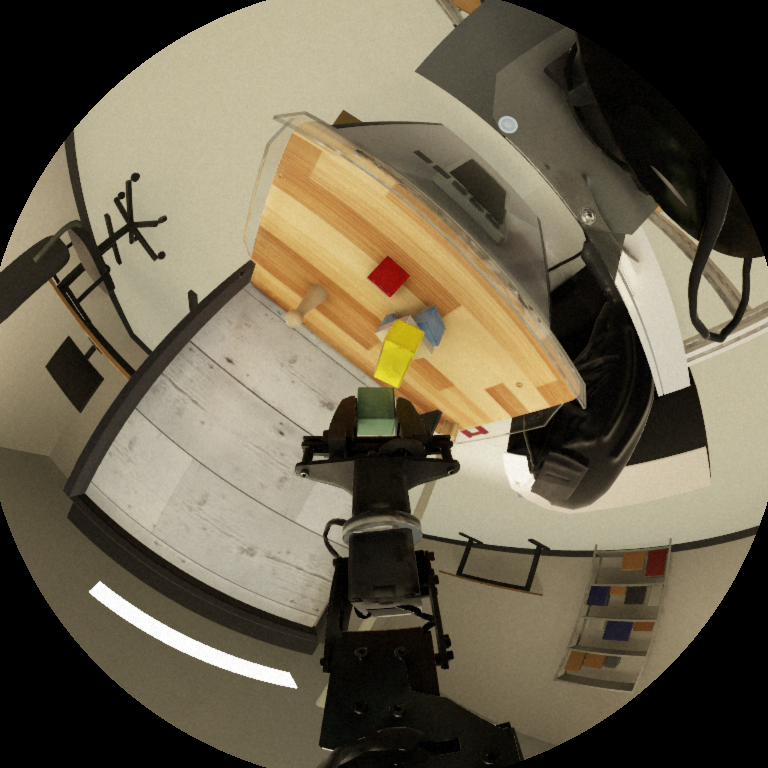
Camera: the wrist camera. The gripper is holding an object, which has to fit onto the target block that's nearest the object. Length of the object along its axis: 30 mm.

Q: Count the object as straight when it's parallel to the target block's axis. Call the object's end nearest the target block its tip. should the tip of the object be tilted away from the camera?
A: no

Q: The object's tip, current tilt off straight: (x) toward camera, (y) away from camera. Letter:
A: y

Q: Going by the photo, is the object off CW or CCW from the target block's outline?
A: It's off 8° CCW.

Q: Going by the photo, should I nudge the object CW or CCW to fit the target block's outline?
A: Nudge it 8° CW.

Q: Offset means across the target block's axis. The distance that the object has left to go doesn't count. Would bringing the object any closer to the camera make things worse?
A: No

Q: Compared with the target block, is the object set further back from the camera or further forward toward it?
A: Further back

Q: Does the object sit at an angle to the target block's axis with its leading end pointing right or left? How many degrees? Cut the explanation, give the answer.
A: Left, 24°

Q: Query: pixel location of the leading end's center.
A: (375, 396)

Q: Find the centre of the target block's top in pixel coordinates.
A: (391, 366)

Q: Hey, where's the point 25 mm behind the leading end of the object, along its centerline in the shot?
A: (375, 422)

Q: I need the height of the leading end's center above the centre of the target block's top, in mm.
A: 33 mm

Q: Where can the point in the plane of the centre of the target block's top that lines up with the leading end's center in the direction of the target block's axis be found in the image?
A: (390, 368)
